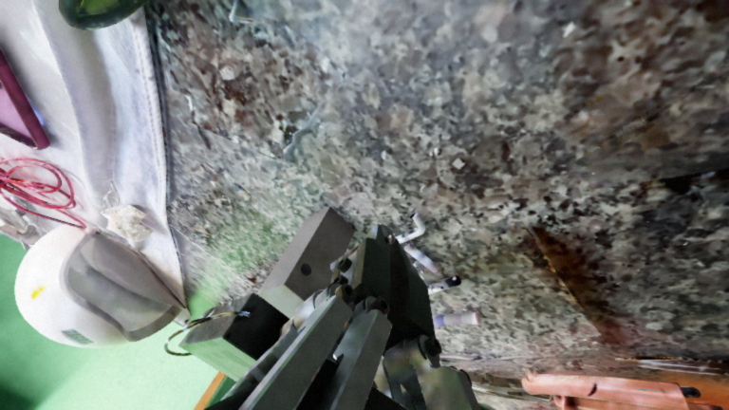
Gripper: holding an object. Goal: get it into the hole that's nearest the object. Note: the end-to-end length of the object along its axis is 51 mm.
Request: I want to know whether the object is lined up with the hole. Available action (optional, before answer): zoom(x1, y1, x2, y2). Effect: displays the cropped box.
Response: zoom(270, 230, 370, 330)
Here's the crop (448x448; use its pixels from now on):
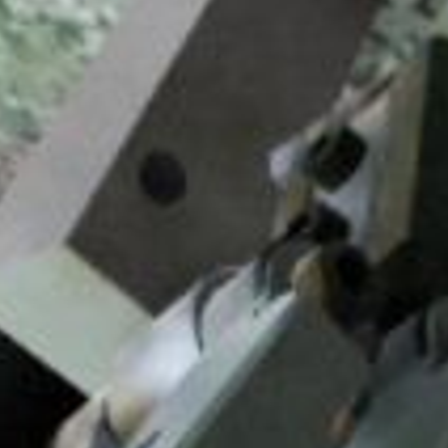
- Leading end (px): [288, 171]
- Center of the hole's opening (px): [163, 177]
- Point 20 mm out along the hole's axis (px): [252, 144]
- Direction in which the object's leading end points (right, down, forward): [-0.63, 0.51, 0.58]
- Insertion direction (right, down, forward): [-0.72, 0.36, 0.59]
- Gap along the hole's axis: 17.9 mm
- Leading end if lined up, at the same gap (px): [242, 148]
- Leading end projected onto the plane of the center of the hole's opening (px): [208, 198]

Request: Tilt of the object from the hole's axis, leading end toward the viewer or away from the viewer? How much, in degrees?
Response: Unclear from this view: somewhere between 16° toward and 16° away. A closer look or another angle would help.

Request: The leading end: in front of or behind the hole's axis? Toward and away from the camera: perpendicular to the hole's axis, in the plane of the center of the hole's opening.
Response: Behind

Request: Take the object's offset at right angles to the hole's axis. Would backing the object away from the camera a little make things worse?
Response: Yes

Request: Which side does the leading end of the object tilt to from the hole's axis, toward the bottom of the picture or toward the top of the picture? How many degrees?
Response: Unclear from this view: probably between 4° down and 36° down. I'd look again from closer, or from another side.

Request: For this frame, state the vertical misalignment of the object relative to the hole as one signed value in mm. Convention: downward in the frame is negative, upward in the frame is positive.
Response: -5.0 mm

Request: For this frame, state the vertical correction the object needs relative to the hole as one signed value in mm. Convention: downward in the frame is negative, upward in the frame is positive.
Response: +5.0 mm
